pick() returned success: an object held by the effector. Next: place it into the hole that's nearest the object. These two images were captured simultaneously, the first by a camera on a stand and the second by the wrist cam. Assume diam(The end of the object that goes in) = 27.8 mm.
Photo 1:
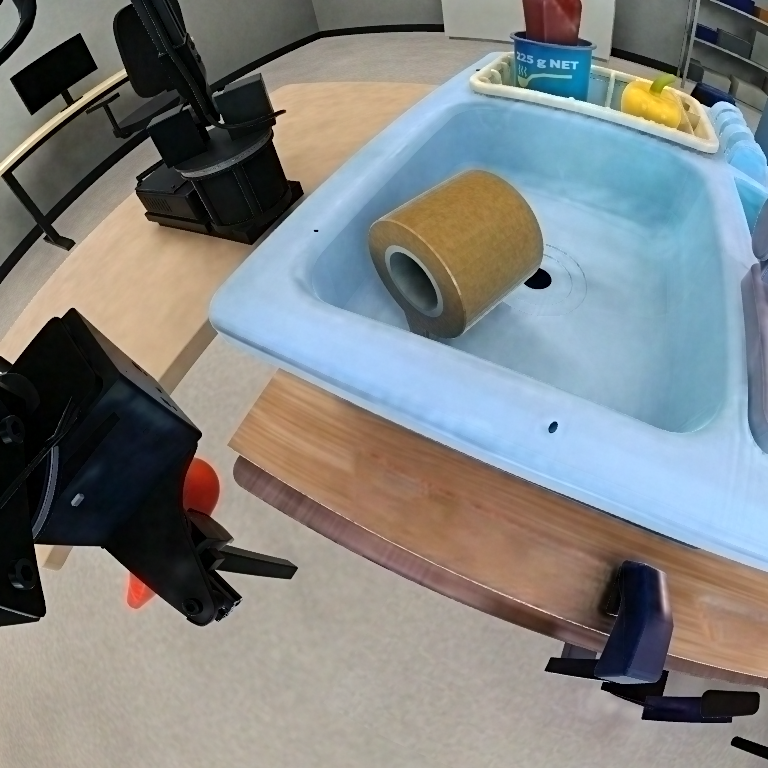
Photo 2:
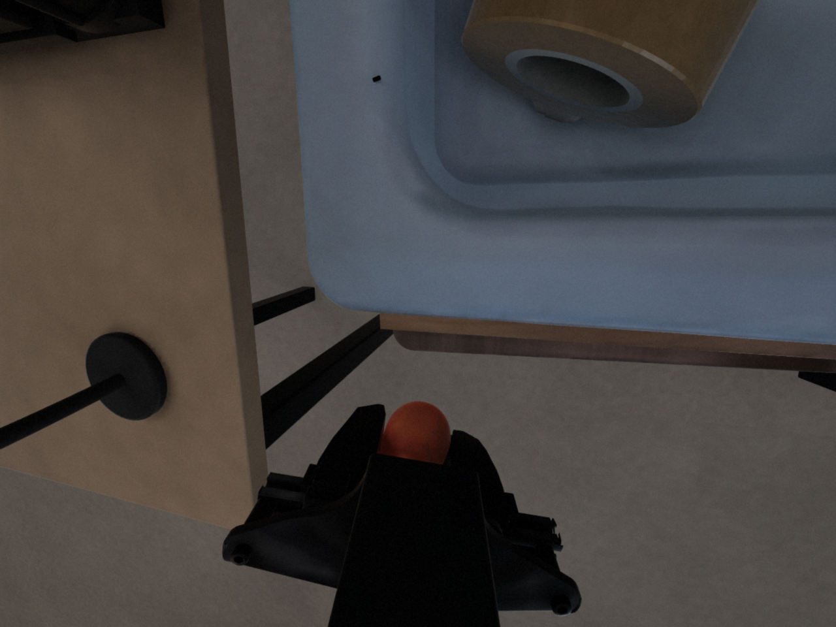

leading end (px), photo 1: [200, 466]
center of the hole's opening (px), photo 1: [412, 282]
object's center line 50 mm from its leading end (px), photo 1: [162, 541]
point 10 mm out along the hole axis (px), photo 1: [394, 295]
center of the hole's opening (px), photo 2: [570, 83]
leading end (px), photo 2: [422, 419]
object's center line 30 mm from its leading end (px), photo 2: [412, 454]
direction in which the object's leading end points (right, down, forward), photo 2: [0.14, -0.69, -0.71]
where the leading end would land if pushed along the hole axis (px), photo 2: [560, 95]
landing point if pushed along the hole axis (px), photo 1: [412, 299]
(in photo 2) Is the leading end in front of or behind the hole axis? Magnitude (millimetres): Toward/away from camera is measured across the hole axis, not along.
behind, 12.3 mm
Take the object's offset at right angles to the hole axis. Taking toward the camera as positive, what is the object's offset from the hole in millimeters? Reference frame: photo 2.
-12.3 mm
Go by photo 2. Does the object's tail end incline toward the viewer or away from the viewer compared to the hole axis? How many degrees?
away, 27°
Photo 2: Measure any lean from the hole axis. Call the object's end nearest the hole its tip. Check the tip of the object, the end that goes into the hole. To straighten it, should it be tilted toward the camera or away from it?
Away from it
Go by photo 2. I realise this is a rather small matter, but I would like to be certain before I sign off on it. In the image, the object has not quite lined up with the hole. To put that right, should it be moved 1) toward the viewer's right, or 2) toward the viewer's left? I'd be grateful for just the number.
1
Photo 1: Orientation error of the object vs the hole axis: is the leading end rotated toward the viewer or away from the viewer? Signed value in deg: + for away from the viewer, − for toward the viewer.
-21
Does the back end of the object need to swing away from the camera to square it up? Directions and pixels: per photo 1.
No
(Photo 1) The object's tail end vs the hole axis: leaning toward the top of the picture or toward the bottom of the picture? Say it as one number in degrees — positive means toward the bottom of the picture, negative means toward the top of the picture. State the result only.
17
